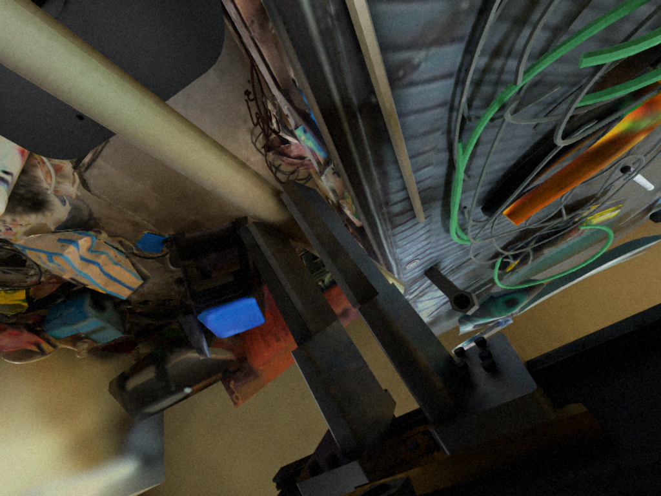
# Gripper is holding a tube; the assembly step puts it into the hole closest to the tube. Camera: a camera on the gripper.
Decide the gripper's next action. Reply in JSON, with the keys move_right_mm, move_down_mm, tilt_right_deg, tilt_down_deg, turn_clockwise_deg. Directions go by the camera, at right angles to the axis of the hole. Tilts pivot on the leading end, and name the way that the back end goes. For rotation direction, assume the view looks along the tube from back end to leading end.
{"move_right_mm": 14.0, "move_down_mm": -3.0, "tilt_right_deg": 3, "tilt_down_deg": 12, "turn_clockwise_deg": 0}
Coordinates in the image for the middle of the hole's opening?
(461, 301)
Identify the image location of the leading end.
(394, 289)
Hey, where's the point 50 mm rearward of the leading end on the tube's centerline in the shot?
(350, 260)
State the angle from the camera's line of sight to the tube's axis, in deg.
33 degrees
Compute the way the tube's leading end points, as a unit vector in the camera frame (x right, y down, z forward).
[0.63, 0.43, 0.65]
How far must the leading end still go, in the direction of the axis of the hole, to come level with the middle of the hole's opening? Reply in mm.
Can't tell exactly when looking along the axis: roughly 119 to 151 mm. A side view would help.
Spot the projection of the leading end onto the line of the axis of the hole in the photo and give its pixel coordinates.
(414, 283)
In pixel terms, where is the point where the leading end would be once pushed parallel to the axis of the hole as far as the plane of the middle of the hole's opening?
(447, 304)
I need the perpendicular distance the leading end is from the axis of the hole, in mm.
14.3 mm
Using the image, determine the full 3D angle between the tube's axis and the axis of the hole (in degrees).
12 degrees
